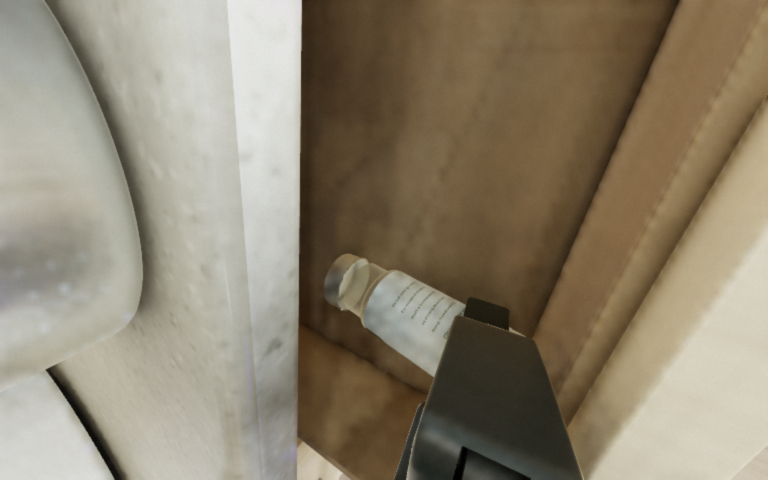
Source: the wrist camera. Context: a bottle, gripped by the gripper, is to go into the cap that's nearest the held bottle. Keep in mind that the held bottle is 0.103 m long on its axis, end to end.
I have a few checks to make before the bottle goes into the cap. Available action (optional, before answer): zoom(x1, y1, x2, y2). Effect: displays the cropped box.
zoom(250, 170, 480, 400)
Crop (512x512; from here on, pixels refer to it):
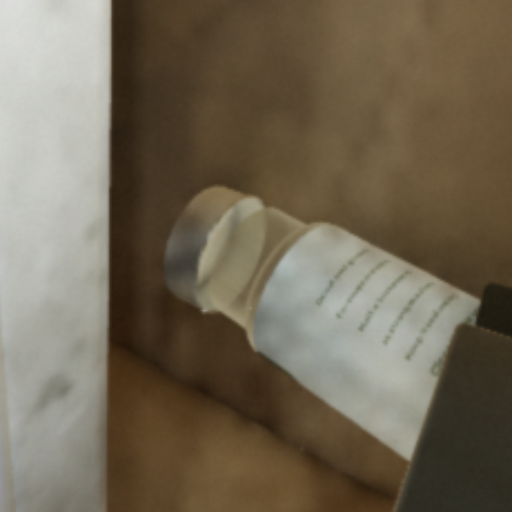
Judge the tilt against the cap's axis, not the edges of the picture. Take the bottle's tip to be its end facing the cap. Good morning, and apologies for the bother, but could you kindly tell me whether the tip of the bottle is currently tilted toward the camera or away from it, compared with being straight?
Away
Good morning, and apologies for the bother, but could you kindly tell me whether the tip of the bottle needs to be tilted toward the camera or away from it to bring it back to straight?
Toward
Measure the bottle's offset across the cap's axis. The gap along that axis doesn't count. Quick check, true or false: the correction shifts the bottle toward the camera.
False
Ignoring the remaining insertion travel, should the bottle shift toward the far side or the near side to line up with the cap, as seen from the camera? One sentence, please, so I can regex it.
It should shift toward the far side.
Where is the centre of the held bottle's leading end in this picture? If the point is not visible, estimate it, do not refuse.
(251, 260)
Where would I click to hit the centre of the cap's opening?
(233, 254)
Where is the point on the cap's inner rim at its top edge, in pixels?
(257, 199)
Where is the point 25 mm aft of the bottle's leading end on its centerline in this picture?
(313, 298)
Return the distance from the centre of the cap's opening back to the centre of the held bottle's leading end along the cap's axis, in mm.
9.2
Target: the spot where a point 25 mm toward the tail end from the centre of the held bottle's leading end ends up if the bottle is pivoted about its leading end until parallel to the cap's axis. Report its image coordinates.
(321, 290)
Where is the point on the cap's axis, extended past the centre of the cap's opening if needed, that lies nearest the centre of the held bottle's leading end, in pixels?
(257, 264)
